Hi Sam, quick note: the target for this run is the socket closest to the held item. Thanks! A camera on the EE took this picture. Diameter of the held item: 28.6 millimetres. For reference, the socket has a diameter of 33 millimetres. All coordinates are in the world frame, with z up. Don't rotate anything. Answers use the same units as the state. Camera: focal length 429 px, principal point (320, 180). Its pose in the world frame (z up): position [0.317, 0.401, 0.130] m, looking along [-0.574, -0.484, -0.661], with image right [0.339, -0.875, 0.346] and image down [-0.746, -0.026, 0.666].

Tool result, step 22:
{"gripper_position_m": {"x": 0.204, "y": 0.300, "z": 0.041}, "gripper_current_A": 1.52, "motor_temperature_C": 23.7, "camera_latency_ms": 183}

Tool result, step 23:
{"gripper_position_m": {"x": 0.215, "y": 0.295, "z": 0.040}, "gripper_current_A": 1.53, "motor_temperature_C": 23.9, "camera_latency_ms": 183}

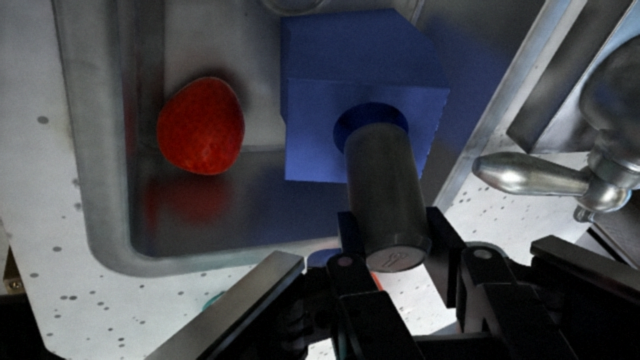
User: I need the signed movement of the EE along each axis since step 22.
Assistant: {"x": 0.011, "y": -0.005, "z": -0.001}
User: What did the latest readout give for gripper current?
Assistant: 1.53 A
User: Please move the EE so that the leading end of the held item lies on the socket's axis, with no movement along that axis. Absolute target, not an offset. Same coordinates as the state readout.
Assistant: {"x": 0.215, "y": 0.297, "z": 0.039}
